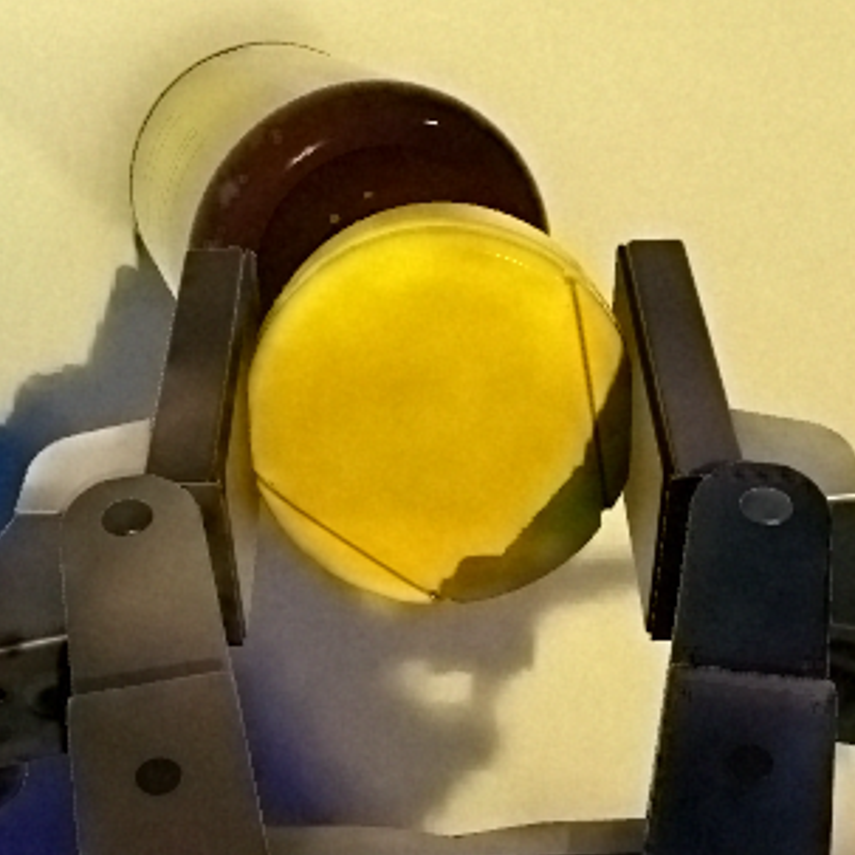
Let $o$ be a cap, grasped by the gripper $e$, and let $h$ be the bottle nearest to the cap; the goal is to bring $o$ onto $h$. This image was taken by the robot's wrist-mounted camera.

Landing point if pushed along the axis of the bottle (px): (413, 355)
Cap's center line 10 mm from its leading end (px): (440, 410)
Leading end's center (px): (441, 381)
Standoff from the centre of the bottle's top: 10.5 mm
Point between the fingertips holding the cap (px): (437, 316)
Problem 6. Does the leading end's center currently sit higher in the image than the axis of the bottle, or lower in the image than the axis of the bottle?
Lower
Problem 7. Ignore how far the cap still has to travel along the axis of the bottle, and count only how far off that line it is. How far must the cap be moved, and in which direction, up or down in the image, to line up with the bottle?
4.4 mm up
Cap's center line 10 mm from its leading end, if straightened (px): (470, 409)
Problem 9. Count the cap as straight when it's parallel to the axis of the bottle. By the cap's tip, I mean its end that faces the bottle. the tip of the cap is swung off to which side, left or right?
right
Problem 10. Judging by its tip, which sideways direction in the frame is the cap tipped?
Right
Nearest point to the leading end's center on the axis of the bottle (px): (460, 340)
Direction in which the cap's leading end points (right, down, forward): [0.06, -0.28, 0.96]
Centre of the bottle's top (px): (431, 316)
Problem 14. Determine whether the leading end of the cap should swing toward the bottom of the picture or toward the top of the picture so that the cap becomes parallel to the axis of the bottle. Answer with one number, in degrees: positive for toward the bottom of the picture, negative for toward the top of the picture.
0
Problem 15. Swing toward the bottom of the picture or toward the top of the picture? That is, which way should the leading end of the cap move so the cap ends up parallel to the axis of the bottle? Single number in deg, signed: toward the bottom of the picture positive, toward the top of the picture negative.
0
